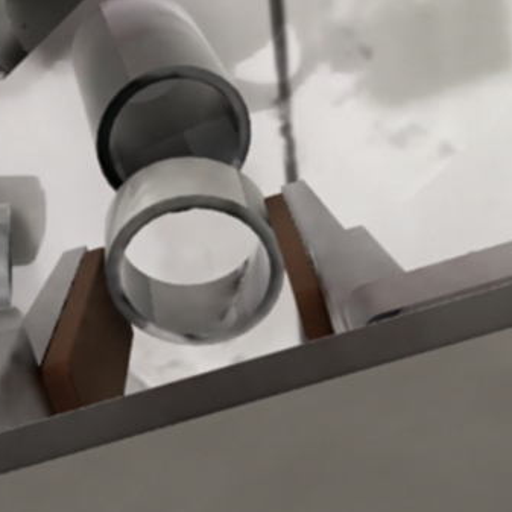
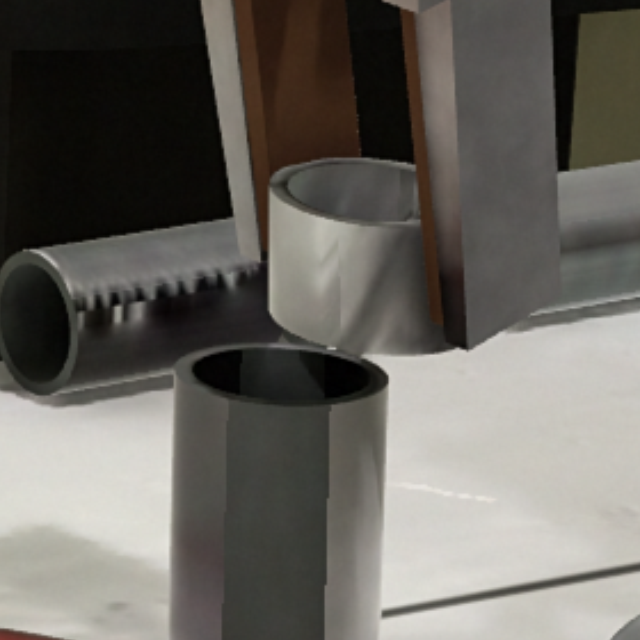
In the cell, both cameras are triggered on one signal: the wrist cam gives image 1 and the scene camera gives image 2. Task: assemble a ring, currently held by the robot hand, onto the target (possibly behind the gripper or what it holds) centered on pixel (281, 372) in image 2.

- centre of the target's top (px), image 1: [174, 141]
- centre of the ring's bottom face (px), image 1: [188, 227]
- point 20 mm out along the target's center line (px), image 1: [192, 198]
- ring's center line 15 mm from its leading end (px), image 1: [195, 272]
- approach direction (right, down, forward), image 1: [-0.12, -0.39, 0.91]
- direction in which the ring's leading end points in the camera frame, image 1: [-0.05, -0.35, 0.94]
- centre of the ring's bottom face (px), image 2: [372, 322]
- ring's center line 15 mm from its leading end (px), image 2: [378, 205]
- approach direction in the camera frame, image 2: [-0.05, 0.96, 0.29]
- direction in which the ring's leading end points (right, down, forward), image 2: [-0.04, 0.93, 0.37]
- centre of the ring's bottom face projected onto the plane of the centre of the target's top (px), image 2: [370, 359]
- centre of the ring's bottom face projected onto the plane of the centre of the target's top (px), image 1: [184, 213]

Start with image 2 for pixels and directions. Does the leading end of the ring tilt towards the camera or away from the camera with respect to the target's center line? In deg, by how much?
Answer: away, 5°

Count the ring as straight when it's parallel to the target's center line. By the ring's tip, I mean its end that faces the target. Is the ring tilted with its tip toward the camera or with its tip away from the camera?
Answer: It's tilted 5° with its tip away from the camera.

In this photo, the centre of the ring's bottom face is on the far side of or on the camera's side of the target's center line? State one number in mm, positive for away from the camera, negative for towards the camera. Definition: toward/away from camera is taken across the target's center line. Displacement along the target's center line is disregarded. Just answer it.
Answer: 7.6

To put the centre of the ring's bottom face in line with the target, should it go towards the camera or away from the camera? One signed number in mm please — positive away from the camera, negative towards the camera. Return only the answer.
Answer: -7.6

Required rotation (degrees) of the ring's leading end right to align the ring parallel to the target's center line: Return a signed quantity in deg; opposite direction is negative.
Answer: 0

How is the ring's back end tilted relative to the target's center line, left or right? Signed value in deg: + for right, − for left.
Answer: 0
